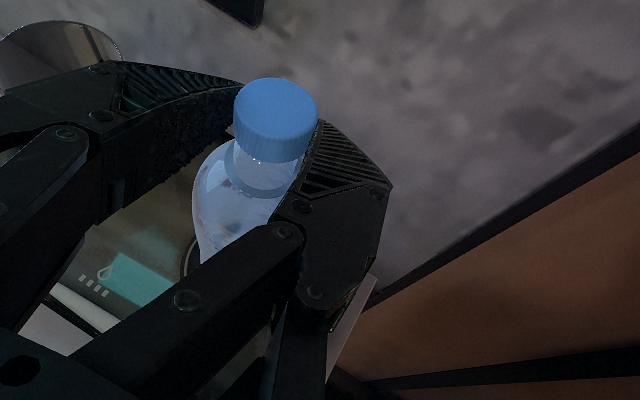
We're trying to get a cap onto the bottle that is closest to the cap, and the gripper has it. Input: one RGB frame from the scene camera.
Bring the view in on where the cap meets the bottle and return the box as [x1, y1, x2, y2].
[220, 90, 340, 210]
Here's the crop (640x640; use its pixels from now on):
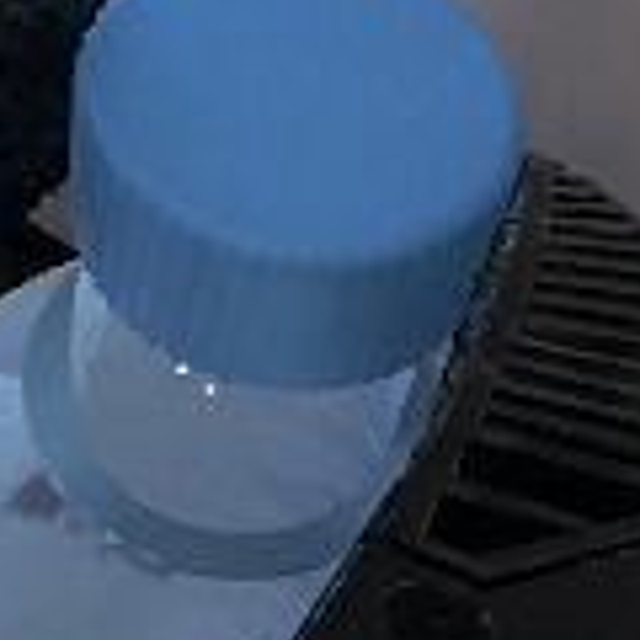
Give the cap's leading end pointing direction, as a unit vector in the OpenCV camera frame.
[-0.20, 0.51, 0.83]
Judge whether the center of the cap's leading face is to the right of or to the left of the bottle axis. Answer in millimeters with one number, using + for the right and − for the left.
0.9
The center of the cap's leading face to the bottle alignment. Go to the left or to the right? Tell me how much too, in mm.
left, 0.9 mm
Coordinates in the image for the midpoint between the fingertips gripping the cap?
[334, 149]
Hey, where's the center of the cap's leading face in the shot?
[284, 222]
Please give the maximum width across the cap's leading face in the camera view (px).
426 px
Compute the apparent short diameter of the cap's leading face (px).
320 px
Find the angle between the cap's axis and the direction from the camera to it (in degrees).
41°
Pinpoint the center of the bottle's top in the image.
[251, 314]
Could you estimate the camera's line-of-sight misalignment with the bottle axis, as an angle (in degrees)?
34°
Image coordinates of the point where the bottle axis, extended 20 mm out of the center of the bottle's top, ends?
[288, 144]
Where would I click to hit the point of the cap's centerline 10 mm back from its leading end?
[300, 126]
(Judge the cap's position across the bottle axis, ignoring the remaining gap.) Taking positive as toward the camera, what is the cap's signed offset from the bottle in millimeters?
-5.1 mm
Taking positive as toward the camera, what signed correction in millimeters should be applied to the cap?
+5.1 mm
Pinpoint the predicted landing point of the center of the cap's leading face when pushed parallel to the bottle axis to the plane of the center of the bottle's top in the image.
[275, 261]
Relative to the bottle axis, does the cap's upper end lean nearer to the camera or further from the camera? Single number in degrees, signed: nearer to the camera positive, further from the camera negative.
-4
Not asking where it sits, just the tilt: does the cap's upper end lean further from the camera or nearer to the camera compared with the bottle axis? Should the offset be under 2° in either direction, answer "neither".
further
